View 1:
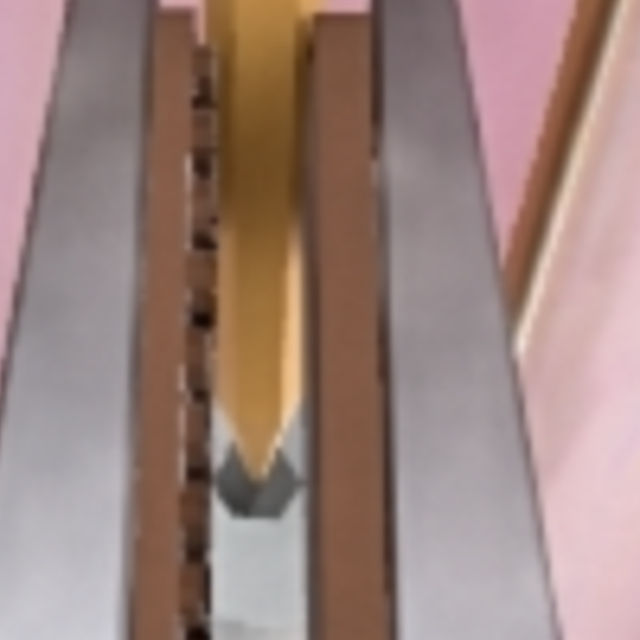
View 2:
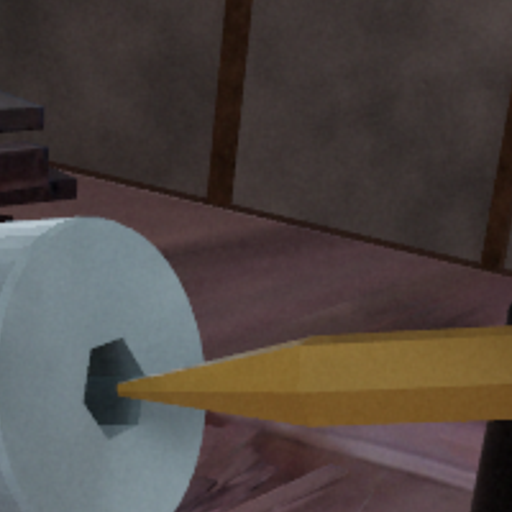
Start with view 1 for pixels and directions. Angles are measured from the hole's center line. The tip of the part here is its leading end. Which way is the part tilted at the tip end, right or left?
Right
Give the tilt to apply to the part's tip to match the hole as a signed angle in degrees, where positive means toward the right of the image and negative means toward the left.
-9°
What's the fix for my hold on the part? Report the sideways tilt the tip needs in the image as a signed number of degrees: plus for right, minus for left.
-9°
